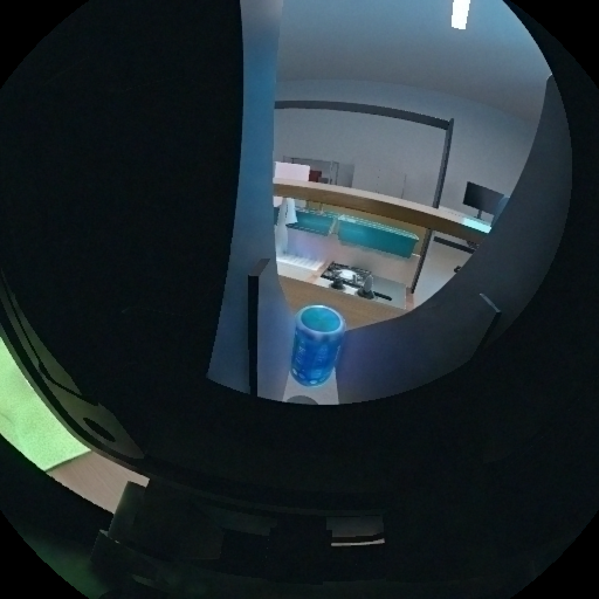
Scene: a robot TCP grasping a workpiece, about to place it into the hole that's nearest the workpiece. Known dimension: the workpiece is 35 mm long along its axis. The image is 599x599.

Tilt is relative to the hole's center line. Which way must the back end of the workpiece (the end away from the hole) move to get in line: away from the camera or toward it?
Away from the camera
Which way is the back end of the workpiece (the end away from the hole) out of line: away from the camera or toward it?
Toward it
